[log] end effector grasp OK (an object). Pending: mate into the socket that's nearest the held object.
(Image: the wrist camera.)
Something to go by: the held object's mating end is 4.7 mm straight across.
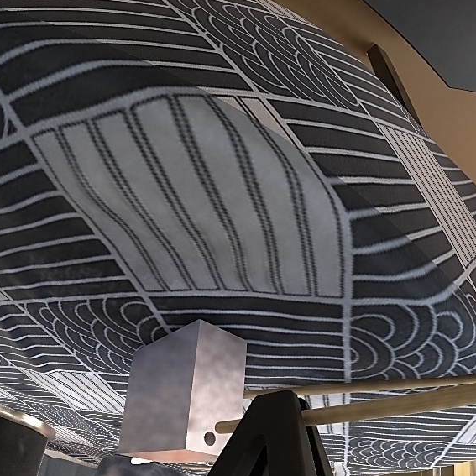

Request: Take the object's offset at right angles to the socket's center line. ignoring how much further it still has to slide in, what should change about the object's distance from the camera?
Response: make it farther
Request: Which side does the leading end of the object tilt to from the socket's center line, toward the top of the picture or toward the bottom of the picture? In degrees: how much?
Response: up, 2°
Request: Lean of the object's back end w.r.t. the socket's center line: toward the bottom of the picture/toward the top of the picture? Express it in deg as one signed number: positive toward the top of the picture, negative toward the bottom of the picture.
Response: -2
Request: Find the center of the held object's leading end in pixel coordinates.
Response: (218, 428)
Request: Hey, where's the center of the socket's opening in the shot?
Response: (209, 438)
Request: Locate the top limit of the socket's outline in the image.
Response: (208, 431)
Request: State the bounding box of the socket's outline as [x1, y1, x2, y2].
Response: [204, 431, 215, 445]
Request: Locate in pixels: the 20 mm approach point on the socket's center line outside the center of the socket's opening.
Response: (248, 433)
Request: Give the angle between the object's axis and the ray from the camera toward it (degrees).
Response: 42°
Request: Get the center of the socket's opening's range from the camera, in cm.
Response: 14.2 cm
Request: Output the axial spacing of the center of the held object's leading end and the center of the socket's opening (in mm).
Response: 7.7 mm
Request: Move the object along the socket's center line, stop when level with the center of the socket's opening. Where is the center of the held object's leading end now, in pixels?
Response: (204, 430)
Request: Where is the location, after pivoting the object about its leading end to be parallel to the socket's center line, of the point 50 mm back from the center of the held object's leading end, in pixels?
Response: (342, 407)
